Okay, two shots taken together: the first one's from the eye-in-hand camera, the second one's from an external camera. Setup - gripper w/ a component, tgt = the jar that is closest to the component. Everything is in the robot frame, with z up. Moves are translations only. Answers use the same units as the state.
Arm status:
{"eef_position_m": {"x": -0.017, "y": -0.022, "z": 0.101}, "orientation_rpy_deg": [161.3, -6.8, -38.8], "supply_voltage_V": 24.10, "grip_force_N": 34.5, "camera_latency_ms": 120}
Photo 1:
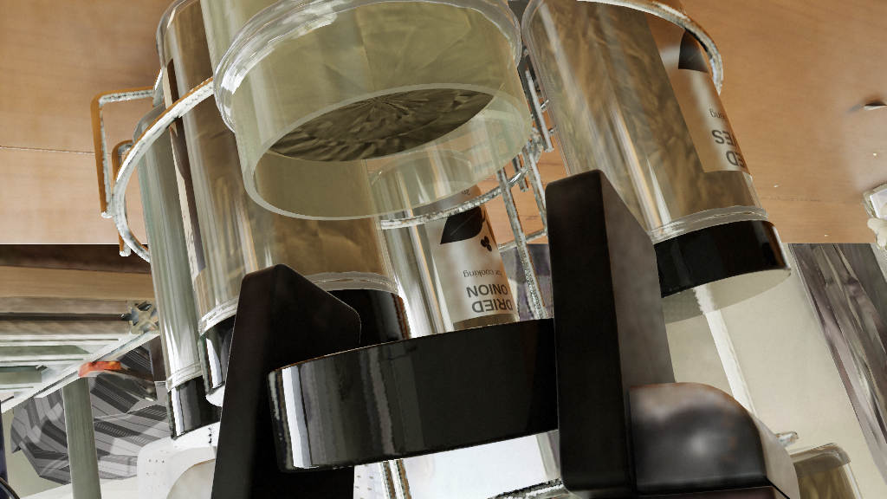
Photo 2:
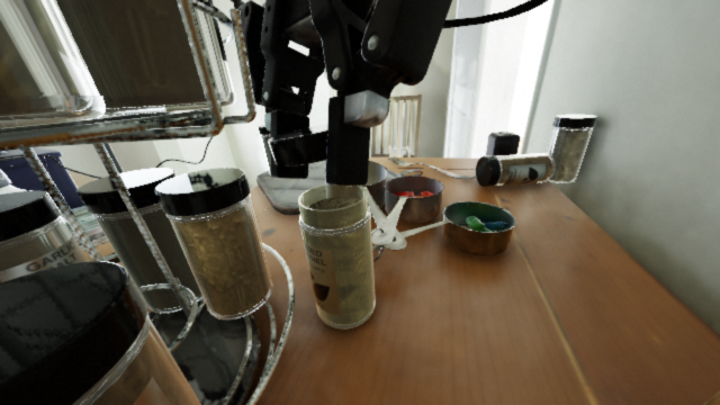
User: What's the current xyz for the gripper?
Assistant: {"x": -0.017, "y": -0.022, "z": 0.101}
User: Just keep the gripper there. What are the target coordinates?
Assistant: {"x": -0.017, "y": -0.022, "z": 0.101}
